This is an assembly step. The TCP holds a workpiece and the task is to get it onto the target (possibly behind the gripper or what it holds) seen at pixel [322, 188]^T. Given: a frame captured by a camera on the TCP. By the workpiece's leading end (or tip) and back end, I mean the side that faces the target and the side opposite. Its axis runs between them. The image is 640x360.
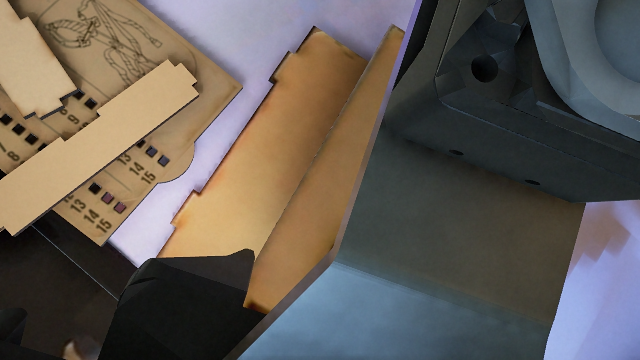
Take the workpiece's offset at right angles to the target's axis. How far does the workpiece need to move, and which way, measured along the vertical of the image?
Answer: 2.3 mm toward the bottom
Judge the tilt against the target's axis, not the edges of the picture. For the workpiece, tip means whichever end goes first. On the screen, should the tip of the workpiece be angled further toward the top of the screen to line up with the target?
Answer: Yes
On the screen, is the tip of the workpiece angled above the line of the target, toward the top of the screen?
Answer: No
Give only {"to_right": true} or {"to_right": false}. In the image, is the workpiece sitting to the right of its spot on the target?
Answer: {"to_right": true}
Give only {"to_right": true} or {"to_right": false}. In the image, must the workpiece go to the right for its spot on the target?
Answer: {"to_right": false}
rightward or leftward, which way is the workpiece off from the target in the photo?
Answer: rightward
